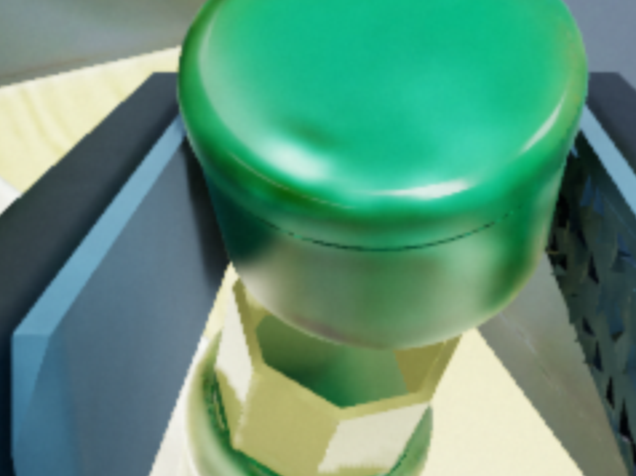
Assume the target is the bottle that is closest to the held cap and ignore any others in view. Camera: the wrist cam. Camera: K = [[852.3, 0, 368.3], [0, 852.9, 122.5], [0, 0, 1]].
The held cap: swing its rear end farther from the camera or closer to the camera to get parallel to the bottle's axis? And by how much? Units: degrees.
9° farther

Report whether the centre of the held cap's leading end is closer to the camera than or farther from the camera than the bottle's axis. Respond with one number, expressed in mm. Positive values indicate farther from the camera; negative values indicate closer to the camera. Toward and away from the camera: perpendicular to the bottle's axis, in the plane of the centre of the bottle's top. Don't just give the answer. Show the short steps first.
Lower end at x=384, y=199, bottle at x=350, y=308
Gap along the axis ≈ 20.3 mm
Pushed straight on, it lands at x=346, y=305
Its miss has a component of 1.8 px farther from the camera
Scale that way ≈ 6.93 px/mm
Offset = 1.8 / 6.93 = 0.3 mm
Answer: 0.3
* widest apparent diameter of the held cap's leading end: 329 px
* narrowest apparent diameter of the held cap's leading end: 269 px
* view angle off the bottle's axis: 34°
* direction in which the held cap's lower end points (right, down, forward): [0.03, 0.65, 0.76]
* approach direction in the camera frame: [-0.22, 0.69, 0.69]
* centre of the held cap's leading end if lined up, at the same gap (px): x=389, y=203
